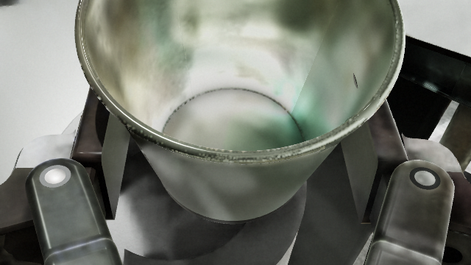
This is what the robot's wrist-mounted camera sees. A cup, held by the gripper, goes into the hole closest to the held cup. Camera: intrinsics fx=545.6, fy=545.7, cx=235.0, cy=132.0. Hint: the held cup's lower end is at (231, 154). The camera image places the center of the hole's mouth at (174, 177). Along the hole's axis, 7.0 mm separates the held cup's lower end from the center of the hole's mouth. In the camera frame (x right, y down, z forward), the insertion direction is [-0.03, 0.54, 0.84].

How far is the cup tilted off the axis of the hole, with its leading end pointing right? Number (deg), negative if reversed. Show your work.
Leading end at (231, 154)
50 mm back along its center line: (237, 53)
If it were straight, that would be at (236, 46)
The difference has a component of 0.6 px right
At about 4.26 px/mm, that's 0.6 / 4.26 = 0.1 mm
Its rear end leans asin(0.1 / 50) = 0° that way
Answer: 0
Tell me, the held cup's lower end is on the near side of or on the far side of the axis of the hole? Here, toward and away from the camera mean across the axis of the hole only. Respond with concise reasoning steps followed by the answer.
Leading end at (231, 154), hole at (174, 177)
Gap along the axis ≈ 7.0 mm
Pushed straight in, it lands at (231, 165)
Its miss has a component of 9.2 px to the far side
Scale that way ≈ 2.74 px/mm
Offset = 9.2 / 2.74 = 3.4 mm
Answer: Far side
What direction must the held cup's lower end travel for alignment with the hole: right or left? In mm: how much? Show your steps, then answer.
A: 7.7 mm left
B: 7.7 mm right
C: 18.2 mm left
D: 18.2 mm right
Leading end at (231, 154), hole at (174, 177)
Gap along the axis ≈ 7.0 mm
Pushed straight in, it lands at (231, 165)
Its miss has a component of 56.9 px right
Scale that way ≈ 3.13 px/mm
Offset = 56.9 / 3.13 = 18.2 mm
Answer: C
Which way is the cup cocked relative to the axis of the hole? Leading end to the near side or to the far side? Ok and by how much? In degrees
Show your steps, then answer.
Leading end at (231, 154)
50 mm back along its center line: (237, 53)
If it were straight, that would be at (236, 46)
The difference has a component of 7.0 px to the near side
At about 3.25 px/mm, that's 7.0 / 3.25 = 2.2 mm
Its rear end leans asin(2.2 / 50) = 3° that way, so its leading end points to the far side
Answer: 3° to the far side
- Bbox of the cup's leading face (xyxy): [156, 92, 306, 225]
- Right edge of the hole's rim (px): (260, 173)
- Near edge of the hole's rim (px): (176, 260)
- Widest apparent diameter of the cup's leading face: 150 px
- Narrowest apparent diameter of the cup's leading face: 132 px
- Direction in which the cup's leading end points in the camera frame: [-0.03, 0.50, 0.86]
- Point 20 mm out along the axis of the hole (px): (170, 144)
